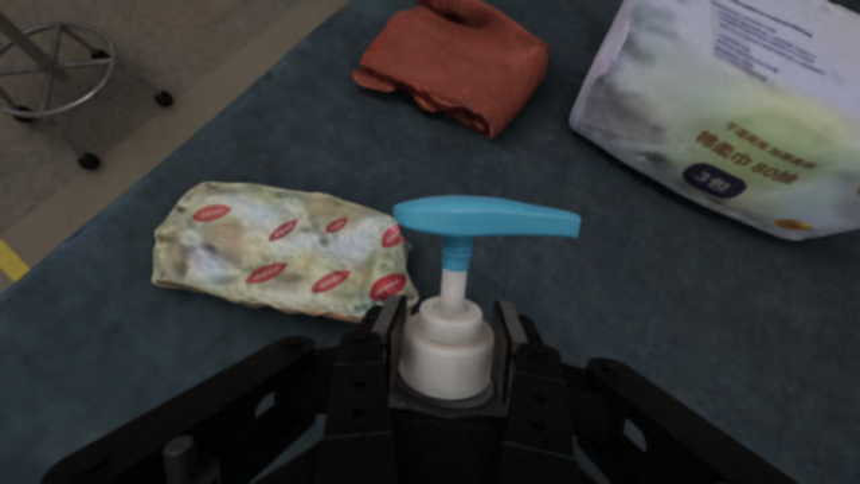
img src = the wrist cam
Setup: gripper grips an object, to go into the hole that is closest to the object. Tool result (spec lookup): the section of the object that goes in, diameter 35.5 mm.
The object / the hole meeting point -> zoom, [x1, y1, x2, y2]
[290, 150, 620, 480]
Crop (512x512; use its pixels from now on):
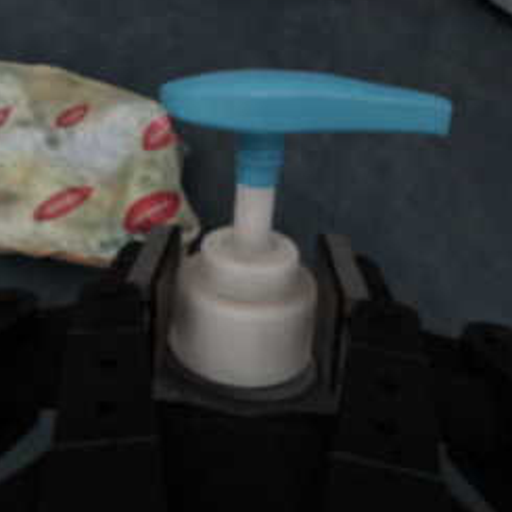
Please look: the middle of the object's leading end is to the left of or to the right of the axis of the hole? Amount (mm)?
Right, 1.1 mm
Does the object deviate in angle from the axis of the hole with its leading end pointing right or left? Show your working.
Leading end at [240, 341]
50 mm back along its center line: [259, 153]
If it were straight, that would be at [284, 153]
The difference has a component of 24.7 px left
At about 4.26 px/mm, that's 24.7 / 4.26 = 5.8 mm
Its back end leans asin(5.8 / 50) = 7° that way, so its leading end points right
So: Right
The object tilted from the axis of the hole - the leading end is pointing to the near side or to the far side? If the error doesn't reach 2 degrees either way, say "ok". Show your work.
If it were straight, the object would be seen about 61° from end-on
It's seen about 57° from end-on
Its back end leans 61 - 57 = 4° to the near side, so its leading end points to the far side
So: Far side
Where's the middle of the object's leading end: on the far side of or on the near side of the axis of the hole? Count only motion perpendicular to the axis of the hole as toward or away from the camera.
Near side
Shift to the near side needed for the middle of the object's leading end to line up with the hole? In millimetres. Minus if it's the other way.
-6.2
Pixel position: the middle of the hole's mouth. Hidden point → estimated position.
[234, 346]
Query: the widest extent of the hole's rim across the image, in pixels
138 px
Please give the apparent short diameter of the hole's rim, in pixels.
71 px
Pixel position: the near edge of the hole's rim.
[225, 385]
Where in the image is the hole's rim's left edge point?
[169, 328]
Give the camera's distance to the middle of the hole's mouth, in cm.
16.7 cm
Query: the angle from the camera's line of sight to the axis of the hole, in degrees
60 degrees
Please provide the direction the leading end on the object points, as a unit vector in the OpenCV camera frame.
[-0.08, 0.96, 0.26]
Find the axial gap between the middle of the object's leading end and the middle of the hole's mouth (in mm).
5.3 mm
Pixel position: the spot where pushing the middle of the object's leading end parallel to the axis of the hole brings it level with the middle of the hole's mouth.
[236, 359]
